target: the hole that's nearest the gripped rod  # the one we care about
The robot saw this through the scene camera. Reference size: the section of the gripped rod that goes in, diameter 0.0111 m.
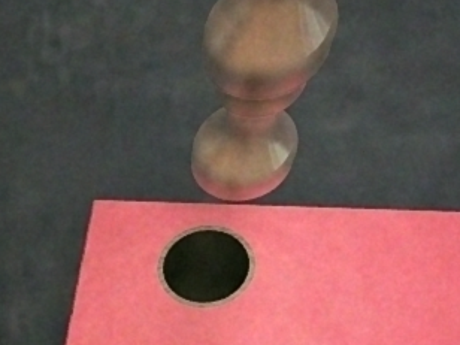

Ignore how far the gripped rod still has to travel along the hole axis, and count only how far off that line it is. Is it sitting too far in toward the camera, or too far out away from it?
Too far out away from it
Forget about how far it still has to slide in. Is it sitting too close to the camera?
No
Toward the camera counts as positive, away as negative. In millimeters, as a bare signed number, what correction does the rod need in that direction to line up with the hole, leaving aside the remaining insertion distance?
2
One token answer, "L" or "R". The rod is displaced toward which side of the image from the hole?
R
